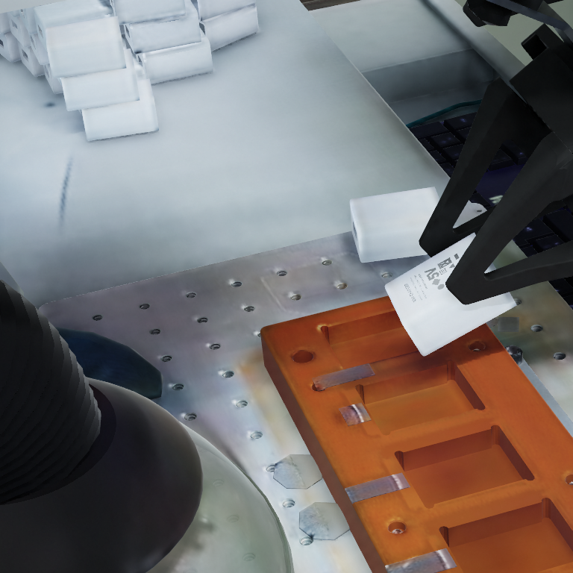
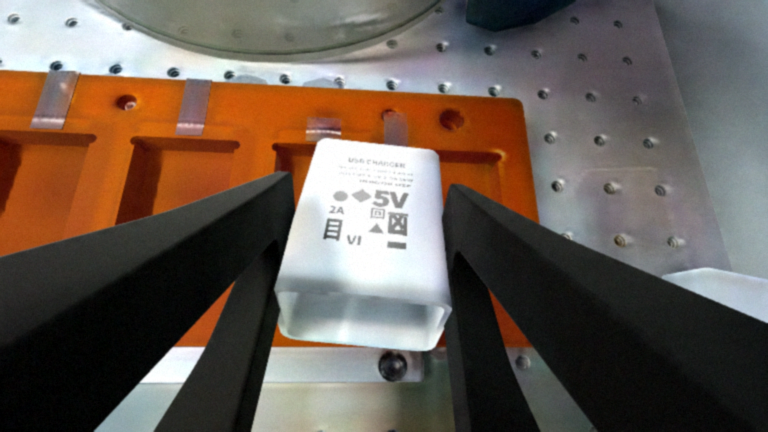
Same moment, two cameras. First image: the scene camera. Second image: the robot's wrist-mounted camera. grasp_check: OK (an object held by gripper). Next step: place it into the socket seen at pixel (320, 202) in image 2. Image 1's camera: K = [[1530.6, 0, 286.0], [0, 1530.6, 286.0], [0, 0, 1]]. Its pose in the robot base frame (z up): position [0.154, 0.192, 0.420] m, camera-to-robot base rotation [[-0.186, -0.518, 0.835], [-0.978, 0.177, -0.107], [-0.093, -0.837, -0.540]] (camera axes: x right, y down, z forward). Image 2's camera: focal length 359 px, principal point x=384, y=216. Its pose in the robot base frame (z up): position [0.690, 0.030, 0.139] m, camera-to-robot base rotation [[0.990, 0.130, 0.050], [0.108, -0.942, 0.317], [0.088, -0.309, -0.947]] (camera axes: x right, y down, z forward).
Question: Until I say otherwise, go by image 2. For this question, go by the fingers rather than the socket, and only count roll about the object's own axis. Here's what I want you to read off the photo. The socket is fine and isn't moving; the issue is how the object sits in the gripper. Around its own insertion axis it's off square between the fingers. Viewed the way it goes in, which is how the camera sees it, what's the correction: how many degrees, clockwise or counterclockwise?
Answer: 2.4 degrees counterclockwise

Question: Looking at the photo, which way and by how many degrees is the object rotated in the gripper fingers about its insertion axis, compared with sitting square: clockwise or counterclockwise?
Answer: clockwise, 2.4°

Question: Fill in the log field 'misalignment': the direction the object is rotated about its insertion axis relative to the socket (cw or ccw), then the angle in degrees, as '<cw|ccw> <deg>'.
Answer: cw 5.2

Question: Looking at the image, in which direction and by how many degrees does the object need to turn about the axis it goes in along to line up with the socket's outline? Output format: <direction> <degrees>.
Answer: counterclockwise 5.2

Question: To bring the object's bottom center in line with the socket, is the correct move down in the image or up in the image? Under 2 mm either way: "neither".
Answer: Up

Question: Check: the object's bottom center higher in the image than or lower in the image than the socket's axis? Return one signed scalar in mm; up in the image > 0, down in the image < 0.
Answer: -26

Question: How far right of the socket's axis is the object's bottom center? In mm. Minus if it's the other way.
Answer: 16

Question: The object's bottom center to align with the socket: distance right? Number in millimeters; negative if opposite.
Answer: -16

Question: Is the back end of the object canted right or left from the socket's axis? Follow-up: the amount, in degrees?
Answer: Right, 0.5°

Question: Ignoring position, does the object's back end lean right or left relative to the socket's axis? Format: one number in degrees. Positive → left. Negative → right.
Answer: -0.5

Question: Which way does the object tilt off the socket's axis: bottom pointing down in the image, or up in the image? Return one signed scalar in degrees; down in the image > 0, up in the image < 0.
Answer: 22.9

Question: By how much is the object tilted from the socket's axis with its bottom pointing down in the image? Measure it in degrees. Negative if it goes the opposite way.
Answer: 22.9
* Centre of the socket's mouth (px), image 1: x=419, y=397
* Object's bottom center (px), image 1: x=459, y=312
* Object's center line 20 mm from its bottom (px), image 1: x=441, y=280
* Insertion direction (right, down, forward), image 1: [0.09, 0.84, 0.54]
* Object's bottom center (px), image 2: x=366, y=261
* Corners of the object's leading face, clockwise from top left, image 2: x=320, y=194, x=425, y=205, x=429, y=352, x=285, y=338
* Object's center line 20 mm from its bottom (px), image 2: x=371, y=212
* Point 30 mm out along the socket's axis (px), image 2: x=311, y=165
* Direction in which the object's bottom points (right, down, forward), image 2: [-0.09, 0.65, 0.75]
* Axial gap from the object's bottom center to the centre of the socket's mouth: 27 mm
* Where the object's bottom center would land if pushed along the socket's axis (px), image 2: x=363, y=276
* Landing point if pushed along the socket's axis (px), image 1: x=461, y=362

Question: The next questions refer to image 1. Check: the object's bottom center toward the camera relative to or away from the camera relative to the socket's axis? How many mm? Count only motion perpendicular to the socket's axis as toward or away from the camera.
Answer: Away, 24 mm

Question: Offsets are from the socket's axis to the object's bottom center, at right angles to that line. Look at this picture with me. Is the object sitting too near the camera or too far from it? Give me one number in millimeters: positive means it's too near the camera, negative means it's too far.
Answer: -24 mm
